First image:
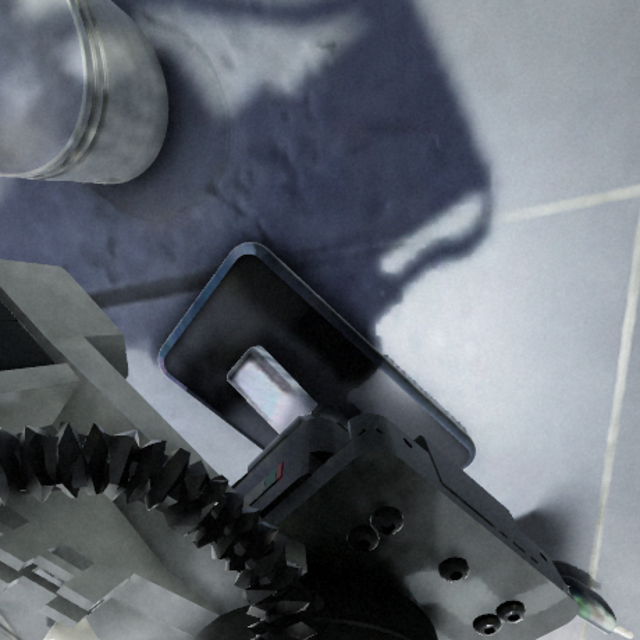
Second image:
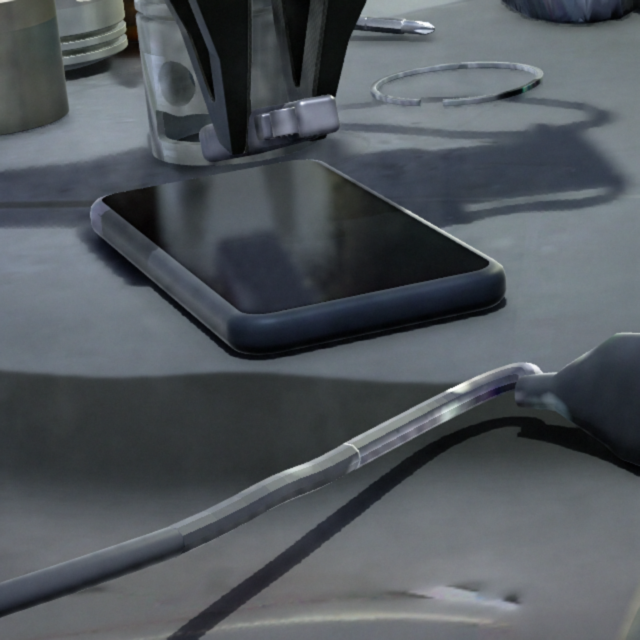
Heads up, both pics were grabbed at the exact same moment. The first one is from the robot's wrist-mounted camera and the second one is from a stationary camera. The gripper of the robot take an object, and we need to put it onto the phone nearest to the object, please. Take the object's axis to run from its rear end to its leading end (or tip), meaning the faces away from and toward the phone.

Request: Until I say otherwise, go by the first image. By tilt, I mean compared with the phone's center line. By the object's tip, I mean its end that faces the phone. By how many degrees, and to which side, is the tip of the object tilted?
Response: 13° to the right
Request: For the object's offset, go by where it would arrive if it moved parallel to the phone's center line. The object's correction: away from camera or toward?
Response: Away from the camera.
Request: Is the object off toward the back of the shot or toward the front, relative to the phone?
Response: Toward the front
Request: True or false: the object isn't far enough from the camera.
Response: True
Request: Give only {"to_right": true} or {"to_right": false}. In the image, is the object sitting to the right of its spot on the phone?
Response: {"to_right": false}
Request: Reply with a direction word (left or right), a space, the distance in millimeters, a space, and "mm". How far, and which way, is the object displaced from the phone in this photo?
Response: left 4.5 mm
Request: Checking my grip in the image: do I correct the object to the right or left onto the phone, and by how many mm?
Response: Right, 4.5 mm
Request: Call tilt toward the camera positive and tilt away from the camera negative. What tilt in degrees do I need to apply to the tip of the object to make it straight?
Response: +9°
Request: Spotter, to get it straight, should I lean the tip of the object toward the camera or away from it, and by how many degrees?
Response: Toward the camera, 9°
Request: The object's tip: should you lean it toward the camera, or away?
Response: toward
